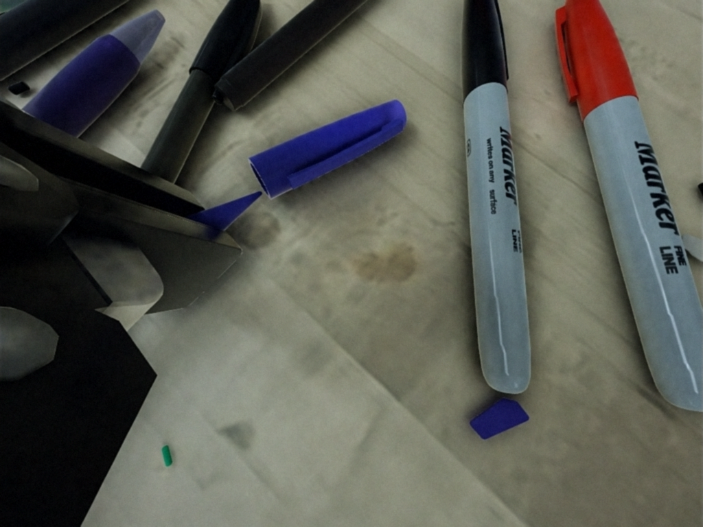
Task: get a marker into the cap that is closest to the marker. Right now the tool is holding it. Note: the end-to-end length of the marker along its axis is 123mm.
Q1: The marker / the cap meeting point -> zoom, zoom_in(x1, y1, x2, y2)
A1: zoom_in(180, 130, 280, 230)
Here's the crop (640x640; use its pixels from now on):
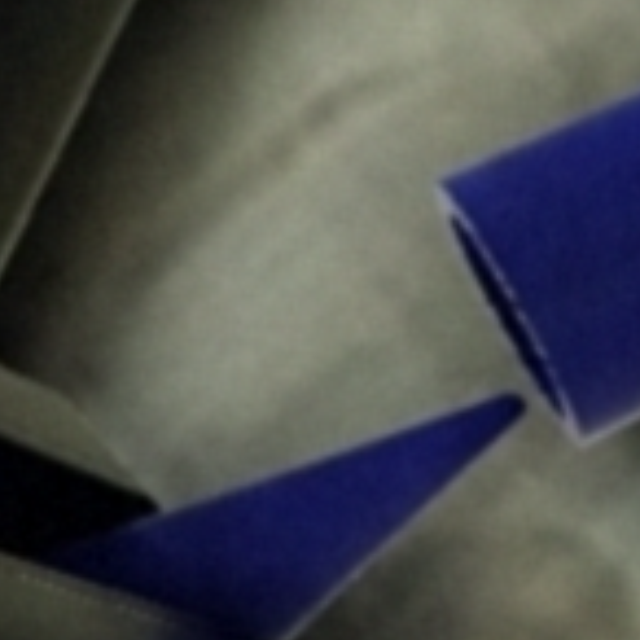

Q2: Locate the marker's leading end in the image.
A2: (521, 400)

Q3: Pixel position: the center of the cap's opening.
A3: (508, 318)

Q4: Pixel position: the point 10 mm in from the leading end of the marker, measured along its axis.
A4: (324, 520)

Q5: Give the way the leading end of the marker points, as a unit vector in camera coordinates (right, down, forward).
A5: [0.69, -0.61, 0.38]

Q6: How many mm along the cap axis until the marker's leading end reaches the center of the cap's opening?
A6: 1.1 mm

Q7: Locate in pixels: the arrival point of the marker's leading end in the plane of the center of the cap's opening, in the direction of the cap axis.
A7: (544, 389)

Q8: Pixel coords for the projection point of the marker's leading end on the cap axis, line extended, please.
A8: (485, 330)

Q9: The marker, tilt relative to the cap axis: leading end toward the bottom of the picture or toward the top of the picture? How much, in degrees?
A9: Up, 5°

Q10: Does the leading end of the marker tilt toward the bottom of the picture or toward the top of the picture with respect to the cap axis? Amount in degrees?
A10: Up, 5°

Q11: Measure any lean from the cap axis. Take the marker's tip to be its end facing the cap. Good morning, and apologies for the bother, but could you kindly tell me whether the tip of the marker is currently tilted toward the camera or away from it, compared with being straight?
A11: Away

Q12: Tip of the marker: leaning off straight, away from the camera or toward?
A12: Away

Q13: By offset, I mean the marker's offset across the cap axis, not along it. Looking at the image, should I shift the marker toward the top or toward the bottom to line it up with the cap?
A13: Shift it toward the top of the image.

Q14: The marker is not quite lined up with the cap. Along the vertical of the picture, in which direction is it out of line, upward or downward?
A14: Downward

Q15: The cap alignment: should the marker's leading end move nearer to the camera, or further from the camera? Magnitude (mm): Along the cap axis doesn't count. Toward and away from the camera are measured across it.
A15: Nearer, 1.7 mm

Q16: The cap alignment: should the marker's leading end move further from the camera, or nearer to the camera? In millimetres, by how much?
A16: Nearer, 1.7 mm

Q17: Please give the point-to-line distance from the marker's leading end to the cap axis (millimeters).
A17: 3.6 mm
